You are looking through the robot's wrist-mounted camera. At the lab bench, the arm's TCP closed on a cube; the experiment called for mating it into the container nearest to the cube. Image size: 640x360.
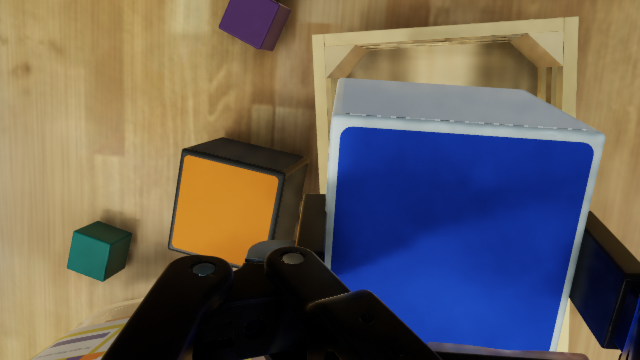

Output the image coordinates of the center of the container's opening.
(440, 209)

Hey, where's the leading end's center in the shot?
(420, 171)

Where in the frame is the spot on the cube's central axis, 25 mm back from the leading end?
(428, 192)

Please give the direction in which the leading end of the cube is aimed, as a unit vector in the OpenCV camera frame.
[0.06, -0.32, 0.95]

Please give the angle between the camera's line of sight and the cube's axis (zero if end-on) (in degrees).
19

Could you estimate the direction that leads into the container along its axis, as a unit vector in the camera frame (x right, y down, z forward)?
[0.20, -0.18, 0.96]

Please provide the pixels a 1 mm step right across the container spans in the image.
2.3

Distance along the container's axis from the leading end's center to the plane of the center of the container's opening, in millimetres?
Can't tell exactly from nearly end-on: about 17 to 43 mm. A look from the side would settle it.

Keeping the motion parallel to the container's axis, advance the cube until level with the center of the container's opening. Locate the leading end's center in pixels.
(421, 162)

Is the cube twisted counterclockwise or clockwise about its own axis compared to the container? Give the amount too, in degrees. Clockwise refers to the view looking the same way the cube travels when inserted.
7 deg clockwise

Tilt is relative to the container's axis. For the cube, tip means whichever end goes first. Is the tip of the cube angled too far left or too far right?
Too far left

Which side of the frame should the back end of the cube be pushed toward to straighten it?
Left

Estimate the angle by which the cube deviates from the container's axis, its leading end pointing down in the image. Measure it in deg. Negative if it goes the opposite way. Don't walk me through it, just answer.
-8

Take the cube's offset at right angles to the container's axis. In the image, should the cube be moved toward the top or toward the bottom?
Bottom

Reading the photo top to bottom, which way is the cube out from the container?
Toward the top

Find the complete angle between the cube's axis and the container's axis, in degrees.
11

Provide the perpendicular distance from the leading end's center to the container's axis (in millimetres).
23
